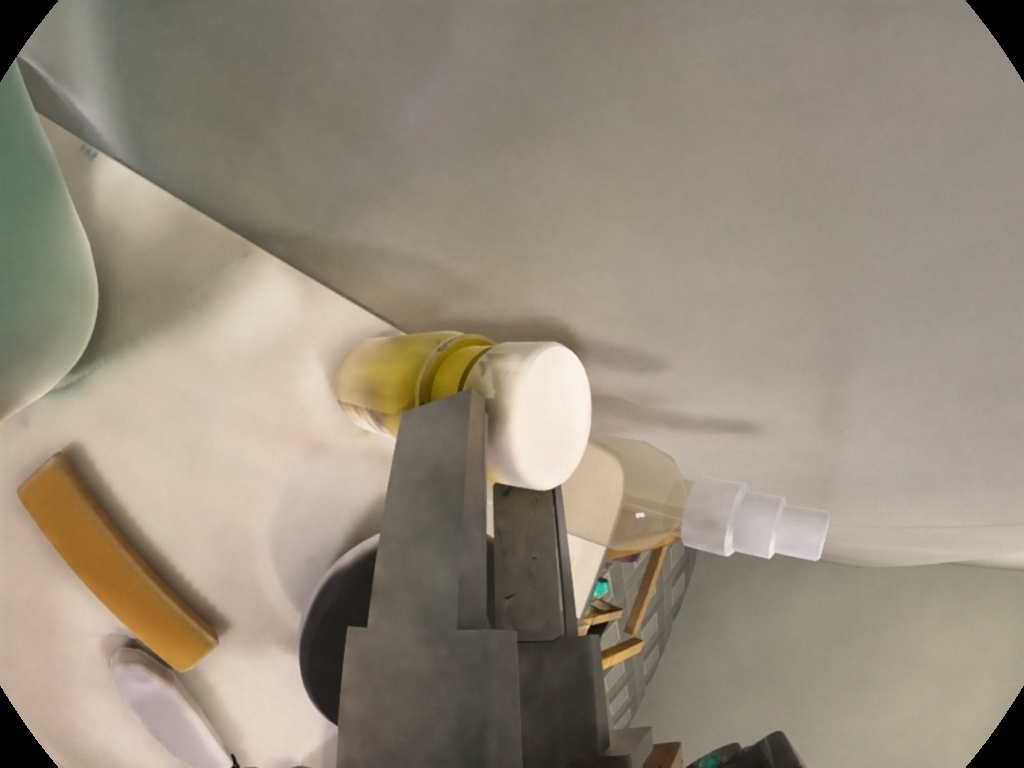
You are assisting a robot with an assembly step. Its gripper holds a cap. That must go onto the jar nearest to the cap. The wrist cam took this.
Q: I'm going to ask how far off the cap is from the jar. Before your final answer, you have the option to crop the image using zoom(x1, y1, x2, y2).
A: zoom(340, 290, 570, 520)
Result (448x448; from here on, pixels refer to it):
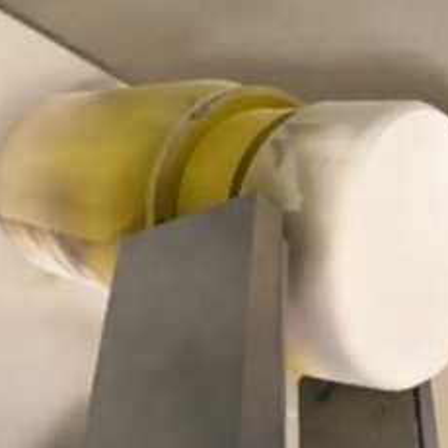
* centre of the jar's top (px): (312, 214)
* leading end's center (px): (324, 239)
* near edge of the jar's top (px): (226, 200)
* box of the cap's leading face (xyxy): [226, 102, 399, 373]
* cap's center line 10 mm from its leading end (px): (396, 245)
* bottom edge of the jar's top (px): (298, 319)
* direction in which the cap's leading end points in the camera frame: [-0.79, -0.02, 0.62]
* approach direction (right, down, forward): [-0.68, -0.05, 0.73]
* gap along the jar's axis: 5 mm
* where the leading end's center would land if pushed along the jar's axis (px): (295, 234)
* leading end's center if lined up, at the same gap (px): (342, 217)
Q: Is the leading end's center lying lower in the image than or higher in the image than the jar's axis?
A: lower
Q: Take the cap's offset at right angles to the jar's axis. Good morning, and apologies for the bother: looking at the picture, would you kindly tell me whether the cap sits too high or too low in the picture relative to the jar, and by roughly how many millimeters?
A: Too low, by 3 mm
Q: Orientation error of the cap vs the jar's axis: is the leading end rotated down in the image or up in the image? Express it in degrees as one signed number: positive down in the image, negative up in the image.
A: 3
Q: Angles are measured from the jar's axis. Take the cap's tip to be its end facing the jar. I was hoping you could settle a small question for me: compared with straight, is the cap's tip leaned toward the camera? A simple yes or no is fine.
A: Yes
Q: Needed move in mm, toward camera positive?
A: -2 mm
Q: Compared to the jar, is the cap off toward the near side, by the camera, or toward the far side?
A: Toward the near side, 2 mm.
